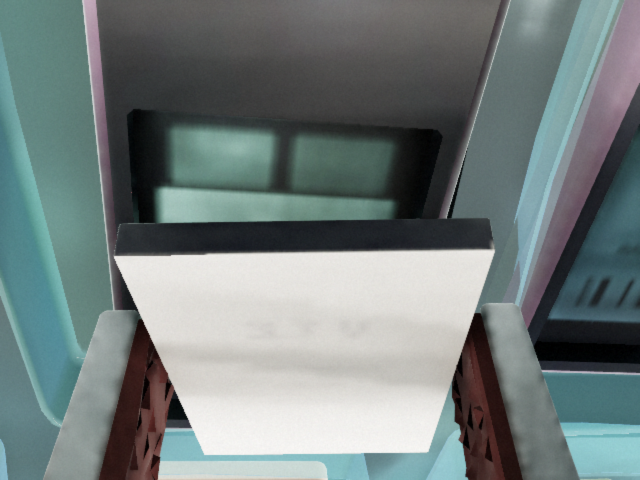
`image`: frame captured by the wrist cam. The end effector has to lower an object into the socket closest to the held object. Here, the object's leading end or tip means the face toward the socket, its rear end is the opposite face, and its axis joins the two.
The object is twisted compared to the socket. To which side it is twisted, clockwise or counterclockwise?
Counterclockwise

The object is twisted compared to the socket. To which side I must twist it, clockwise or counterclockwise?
Clockwise

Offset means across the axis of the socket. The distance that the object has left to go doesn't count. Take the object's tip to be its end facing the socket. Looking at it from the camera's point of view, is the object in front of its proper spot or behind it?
front

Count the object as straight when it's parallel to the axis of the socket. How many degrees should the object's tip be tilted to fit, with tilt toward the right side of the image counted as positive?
-3°

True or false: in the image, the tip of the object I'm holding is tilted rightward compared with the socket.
True

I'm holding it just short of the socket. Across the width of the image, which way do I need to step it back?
To the left.

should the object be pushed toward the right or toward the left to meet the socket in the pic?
toward the left

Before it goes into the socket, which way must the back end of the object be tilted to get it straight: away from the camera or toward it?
The back end must be tilted 15° toward the camera.
